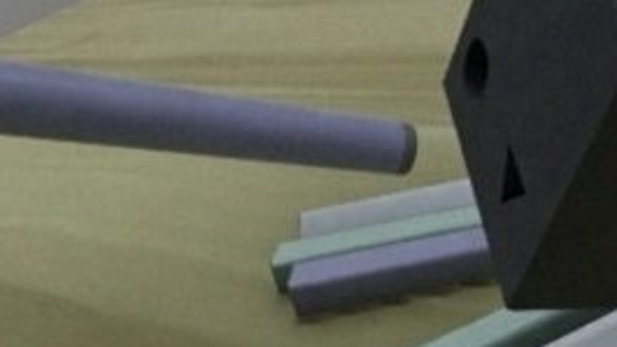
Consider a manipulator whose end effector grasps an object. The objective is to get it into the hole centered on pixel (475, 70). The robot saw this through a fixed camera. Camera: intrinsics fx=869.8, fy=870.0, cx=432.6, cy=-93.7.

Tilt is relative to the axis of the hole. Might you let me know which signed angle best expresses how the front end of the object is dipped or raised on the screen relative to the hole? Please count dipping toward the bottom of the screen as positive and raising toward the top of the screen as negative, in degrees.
+5.6°

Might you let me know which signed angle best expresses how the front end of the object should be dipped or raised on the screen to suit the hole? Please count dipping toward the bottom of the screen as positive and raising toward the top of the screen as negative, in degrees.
-5.6°

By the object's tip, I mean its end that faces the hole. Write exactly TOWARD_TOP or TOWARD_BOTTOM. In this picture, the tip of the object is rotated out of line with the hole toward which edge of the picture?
TOWARD_BOTTOM

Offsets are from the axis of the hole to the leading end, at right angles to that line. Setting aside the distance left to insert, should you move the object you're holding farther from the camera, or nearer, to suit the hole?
Farther

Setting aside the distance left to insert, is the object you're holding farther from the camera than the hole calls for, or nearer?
Nearer

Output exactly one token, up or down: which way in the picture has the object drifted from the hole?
down

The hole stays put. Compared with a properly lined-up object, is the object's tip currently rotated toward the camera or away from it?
The tip is rotated 2.9° away from the camera.

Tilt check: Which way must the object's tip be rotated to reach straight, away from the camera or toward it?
The tip must be rotated 2.9° toward the camera.
